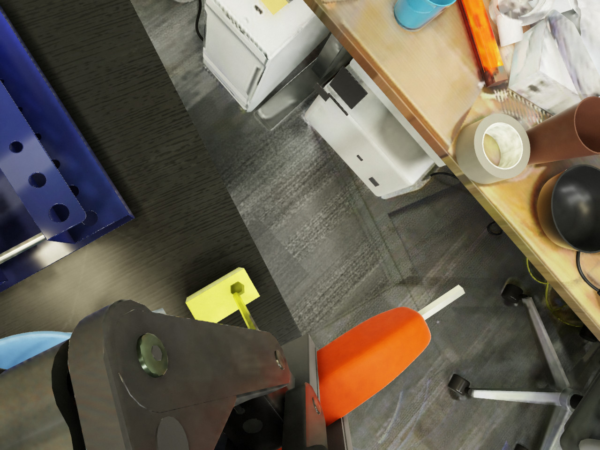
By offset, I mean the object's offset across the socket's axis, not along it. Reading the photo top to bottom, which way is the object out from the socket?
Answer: Toward the bottom
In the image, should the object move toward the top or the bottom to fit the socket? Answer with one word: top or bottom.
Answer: top
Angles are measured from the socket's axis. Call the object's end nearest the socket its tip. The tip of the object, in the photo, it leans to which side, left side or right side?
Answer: left
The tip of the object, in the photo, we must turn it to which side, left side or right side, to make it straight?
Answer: right
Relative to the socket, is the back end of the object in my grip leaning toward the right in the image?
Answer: Yes
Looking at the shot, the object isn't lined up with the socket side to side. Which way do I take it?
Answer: Right
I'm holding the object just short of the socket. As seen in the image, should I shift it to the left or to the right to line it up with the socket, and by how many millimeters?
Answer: To the right, 1.2 mm
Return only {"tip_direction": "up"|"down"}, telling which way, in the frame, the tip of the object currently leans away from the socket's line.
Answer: {"tip_direction": "up"}
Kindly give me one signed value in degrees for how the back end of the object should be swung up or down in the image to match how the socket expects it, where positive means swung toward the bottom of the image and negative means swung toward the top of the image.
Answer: -6°
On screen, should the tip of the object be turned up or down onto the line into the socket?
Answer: down
